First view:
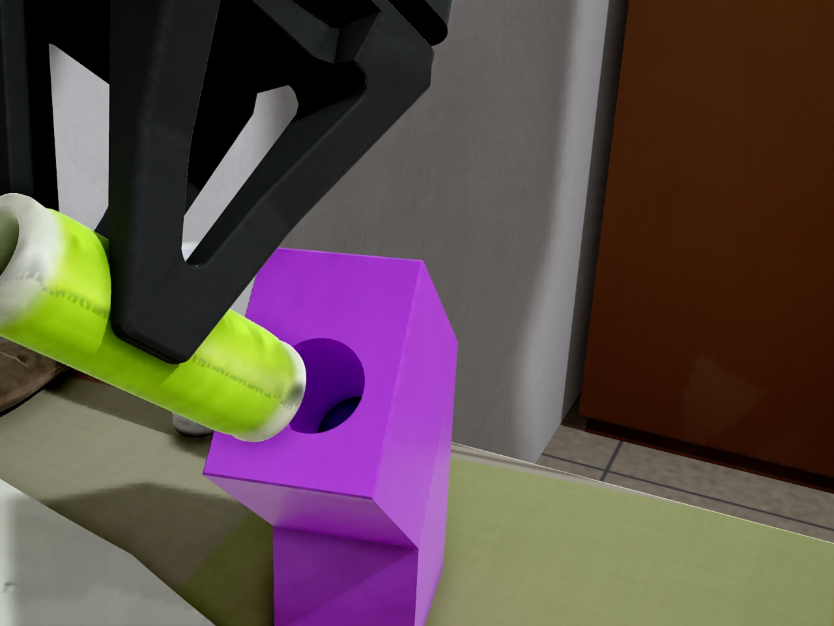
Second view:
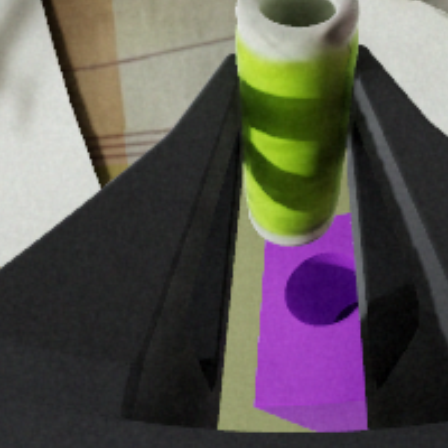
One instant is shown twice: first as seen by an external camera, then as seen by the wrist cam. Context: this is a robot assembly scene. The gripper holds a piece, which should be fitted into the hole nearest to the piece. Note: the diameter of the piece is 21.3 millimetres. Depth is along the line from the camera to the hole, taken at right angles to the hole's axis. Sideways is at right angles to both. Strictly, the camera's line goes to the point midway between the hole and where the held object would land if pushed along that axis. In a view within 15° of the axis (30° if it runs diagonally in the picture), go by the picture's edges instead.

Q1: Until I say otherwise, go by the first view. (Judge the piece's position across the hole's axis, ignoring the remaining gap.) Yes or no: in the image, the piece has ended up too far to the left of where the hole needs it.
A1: Yes

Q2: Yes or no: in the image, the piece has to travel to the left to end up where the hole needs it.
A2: No

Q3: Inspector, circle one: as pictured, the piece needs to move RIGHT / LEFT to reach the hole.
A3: Right

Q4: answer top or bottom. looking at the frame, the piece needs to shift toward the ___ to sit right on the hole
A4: top

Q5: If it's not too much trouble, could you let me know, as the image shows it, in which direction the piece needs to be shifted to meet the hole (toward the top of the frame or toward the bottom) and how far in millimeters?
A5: Toward the top of the frame, 10.4 mm

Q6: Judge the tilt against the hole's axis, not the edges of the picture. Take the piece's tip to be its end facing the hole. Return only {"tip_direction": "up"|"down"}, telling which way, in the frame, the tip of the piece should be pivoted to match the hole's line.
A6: {"tip_direction": "up"}

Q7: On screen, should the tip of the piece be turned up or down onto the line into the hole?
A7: up

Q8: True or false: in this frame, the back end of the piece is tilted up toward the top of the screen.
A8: True

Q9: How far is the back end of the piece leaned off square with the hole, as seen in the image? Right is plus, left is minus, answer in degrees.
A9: -22.2°
